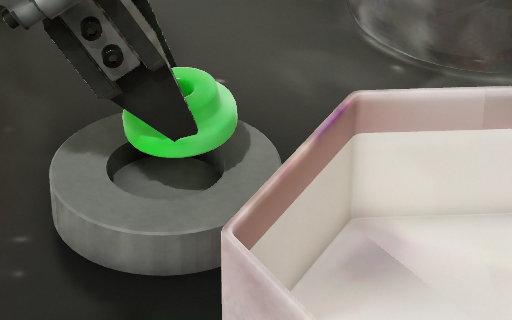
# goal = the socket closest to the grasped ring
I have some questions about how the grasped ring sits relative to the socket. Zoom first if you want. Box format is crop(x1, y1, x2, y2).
crop(50, 30, 290, 270)
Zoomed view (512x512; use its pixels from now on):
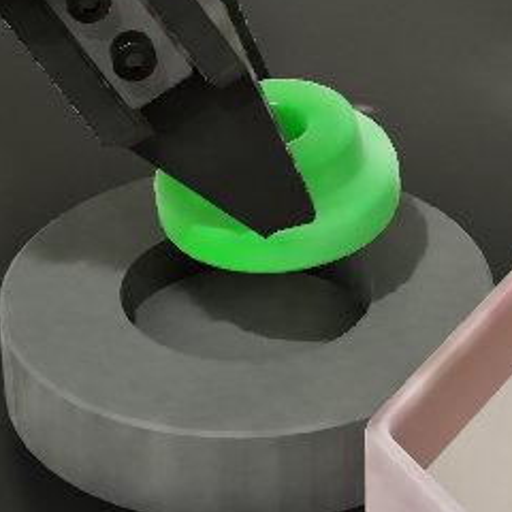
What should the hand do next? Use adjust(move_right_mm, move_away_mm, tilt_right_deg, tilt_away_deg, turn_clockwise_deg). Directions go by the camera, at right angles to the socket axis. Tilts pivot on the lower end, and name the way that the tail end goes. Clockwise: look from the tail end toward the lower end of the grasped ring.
adjust(-4.8, 0.5, 4, 3, 0)
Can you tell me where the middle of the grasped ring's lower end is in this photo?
[279, 203]
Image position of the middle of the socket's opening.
[247, 288]
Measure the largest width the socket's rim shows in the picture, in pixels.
255
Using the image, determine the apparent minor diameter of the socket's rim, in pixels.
140
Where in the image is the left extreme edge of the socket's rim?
[119, 292]
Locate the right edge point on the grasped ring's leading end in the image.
[400, 192]
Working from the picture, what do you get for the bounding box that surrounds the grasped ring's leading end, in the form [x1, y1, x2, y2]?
[158, 136, 400, 274]
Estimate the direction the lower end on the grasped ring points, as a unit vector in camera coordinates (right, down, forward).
[0.06, 0.80, 0.59]
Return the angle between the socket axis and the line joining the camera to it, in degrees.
57
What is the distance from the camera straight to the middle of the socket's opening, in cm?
44.0 cm
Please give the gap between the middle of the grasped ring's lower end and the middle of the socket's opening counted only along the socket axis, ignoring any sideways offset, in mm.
14.0
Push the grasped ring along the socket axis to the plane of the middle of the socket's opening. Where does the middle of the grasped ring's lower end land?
[282, 289]
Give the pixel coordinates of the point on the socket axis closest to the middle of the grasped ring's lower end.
[244, 202]
